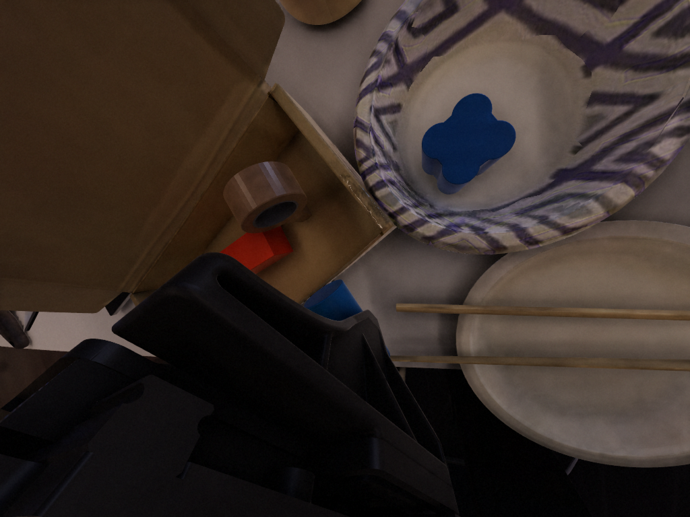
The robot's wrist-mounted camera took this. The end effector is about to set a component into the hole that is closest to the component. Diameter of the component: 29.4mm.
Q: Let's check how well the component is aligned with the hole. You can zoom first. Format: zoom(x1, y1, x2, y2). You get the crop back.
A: zoom(130, 130, 360, 360)
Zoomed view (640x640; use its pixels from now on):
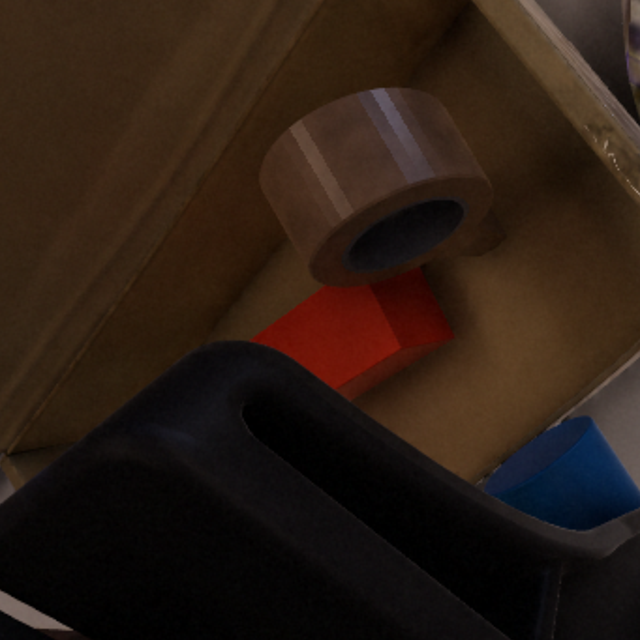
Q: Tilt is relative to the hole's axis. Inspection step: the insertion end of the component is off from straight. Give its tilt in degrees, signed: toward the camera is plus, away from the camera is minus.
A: 11°
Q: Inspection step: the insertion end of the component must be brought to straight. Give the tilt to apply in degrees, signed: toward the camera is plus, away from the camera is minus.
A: -11°
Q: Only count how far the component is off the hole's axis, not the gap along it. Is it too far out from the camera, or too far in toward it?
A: Too far in toward the camera, 8.6 mm.
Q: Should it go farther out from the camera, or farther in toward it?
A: Farther out from the camera, 8.6 mm.
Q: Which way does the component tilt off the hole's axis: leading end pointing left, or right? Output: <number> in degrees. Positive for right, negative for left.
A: -4
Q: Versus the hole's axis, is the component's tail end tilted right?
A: yes
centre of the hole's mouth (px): (408, 236)
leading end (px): (537, 452)
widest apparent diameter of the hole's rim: 126 px
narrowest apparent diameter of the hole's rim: 48 px
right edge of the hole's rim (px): (463, 208)
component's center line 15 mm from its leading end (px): (573, 504)
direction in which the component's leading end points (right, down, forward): [-0.54, -0.83, -0.16]
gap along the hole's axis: 61.5 mm
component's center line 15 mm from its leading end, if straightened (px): (570, 510)
